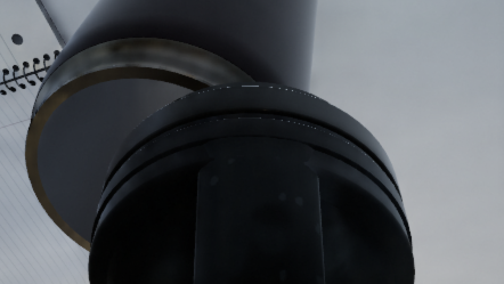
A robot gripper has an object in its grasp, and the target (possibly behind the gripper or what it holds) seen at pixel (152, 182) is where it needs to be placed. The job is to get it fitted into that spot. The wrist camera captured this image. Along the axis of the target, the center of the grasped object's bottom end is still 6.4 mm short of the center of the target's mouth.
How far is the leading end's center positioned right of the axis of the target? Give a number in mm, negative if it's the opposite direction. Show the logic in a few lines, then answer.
Leading end at x=249, y=189, target at x=152, y=182
Gap along the axis ≈ 6.4 mm
Pushed straight in, it lands at x=252, y=175
Its miss has a component of 94.2 px right
Scale that way ≈ 3.48 px/mm
Offset = 94.2 / 3.48 = 27.1 mm
Final answer: 27.1
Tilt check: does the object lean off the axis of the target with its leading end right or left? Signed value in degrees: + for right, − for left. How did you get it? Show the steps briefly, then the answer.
Leading end at x=249, y=189
30 mm back along its center line: x=249, y=271
If it were straight, that would be at x=234, y=268
The difference has a component of 15.2 px right
At about 4.19 px/mm, that's 15.2 / 4.19 = 3.6 mm
Its back end leans asin(3.6 / 30) = 7° that way, so its leading end points left
Final answer: -7
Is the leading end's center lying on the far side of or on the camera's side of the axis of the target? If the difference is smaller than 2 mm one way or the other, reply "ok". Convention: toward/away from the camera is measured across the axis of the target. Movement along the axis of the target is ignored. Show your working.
Leading end at x=249, y=189, target at x=152, y=182
Gap along the axis ≈ 6.4 mm
Pushed straight in, it lands at x=252, y=175
Its miss has a component of 34.5 px towards the camera
Scale that way ≈ 2.69 px/mm
Offset = 34.5 / 2.69 = 12.8 mm
Final answer: Camera's side
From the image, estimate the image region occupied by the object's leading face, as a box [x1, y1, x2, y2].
[123, 81, 377, 276]
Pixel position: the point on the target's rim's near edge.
x=175, y=83
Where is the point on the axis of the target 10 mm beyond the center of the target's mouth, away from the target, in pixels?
x=143, y=204
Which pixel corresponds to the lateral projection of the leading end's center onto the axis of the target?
x=146, y=196
